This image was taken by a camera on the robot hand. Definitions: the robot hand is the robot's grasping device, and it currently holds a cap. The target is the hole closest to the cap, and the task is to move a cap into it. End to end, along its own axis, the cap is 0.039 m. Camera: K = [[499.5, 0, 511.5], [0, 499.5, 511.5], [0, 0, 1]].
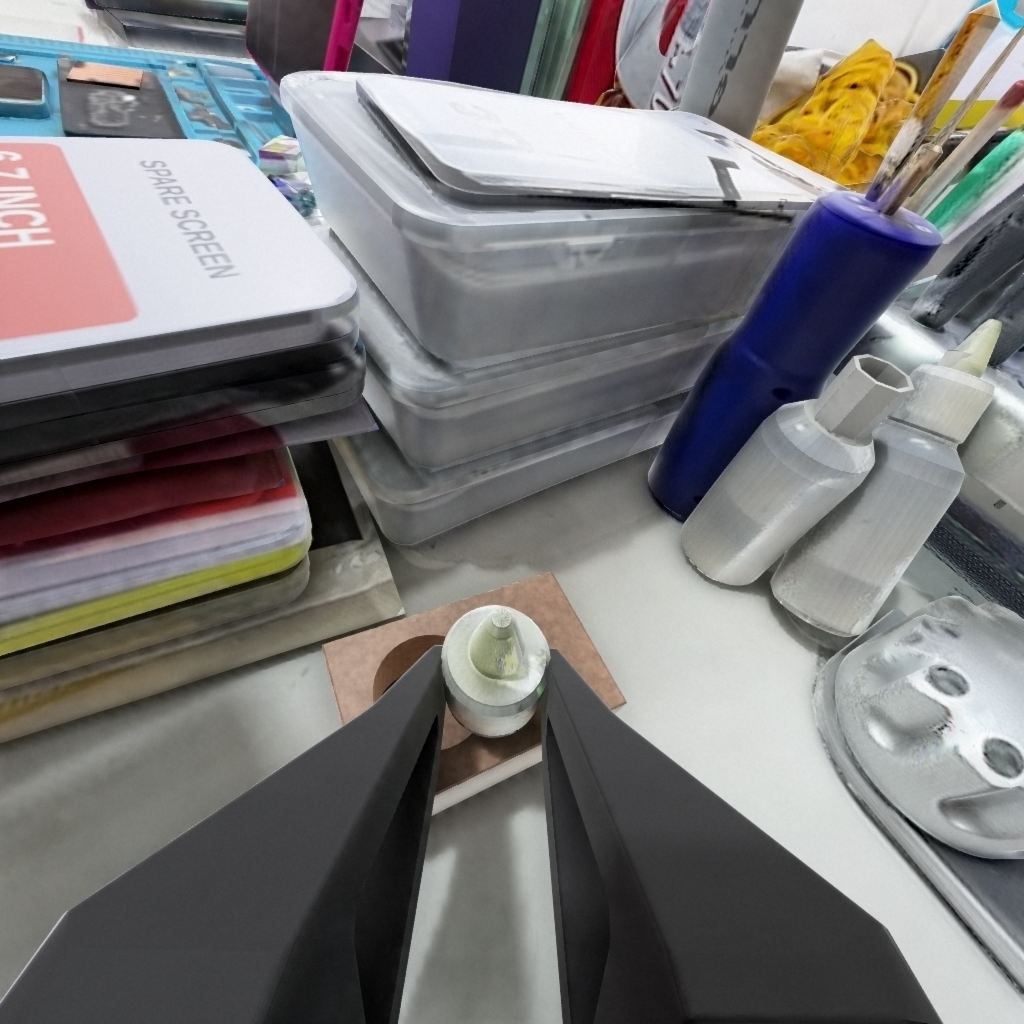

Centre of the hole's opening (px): (431, 688)
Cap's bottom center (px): (491, 686)
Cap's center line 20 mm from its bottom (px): (494, 655)
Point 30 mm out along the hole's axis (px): (443, 634)
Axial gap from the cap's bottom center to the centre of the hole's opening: 7.3 mm
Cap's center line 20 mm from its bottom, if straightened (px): (508, 651)
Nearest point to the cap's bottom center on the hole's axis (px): (434, 677)
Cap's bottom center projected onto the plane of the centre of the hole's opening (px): (486, 697)

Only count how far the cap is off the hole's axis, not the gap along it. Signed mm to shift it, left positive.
13.4 mm

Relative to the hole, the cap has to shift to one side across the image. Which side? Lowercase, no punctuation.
left

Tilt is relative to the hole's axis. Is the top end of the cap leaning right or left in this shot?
Left.

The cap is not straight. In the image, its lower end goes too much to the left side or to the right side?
right

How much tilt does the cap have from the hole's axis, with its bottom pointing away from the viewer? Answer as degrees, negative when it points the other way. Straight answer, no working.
+5

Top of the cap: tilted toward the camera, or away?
Toward
